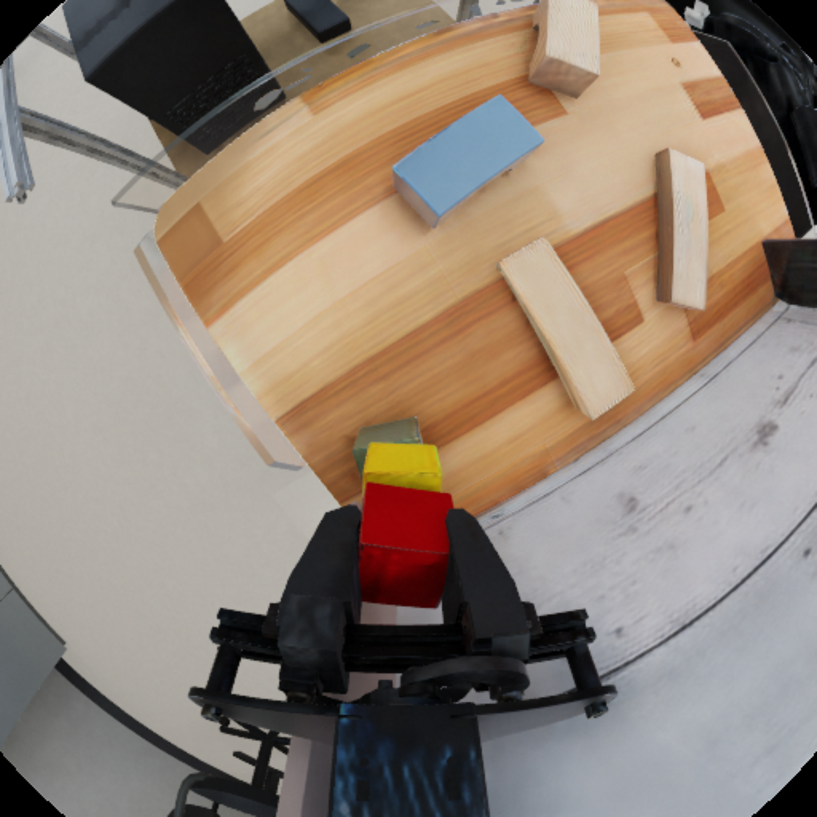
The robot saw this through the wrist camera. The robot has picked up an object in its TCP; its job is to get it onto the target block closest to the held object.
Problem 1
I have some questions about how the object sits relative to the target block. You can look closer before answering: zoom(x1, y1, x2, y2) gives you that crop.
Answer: zoom(330, 420, 530, 620)
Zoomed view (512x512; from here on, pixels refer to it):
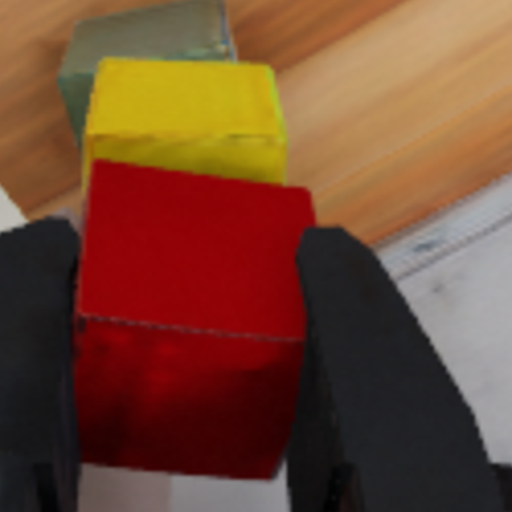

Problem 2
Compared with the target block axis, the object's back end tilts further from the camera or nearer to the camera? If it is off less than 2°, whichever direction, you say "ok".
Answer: Further

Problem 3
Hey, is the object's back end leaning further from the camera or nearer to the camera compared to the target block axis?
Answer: Further

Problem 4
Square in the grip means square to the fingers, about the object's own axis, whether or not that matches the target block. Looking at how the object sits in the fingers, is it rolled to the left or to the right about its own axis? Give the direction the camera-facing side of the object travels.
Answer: Right

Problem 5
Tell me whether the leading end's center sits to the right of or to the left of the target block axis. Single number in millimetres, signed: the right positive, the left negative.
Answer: 0

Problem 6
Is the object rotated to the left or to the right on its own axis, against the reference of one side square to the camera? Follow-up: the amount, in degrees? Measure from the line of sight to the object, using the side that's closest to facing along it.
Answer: 11° right

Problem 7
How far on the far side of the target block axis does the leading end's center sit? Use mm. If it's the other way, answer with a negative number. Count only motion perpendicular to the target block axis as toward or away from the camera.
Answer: 0

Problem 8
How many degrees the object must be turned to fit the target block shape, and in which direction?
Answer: 8° counterclockwise

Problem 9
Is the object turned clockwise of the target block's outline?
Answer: Yes.

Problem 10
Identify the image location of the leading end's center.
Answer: (183, 249)

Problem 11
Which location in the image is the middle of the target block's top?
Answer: (183, 224)

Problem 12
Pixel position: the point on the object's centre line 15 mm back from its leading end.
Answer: (184, 326)

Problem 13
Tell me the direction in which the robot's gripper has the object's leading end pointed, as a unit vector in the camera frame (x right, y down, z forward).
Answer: [-0.02, -0.42, 0.91]

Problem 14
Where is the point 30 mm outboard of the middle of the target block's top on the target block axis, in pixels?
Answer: (183, 357)

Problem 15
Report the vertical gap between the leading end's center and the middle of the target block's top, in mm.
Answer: 6

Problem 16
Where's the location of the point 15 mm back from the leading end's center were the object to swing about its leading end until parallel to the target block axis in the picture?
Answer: (183, 314)

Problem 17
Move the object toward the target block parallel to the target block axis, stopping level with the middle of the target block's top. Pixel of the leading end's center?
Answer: (183, 226)
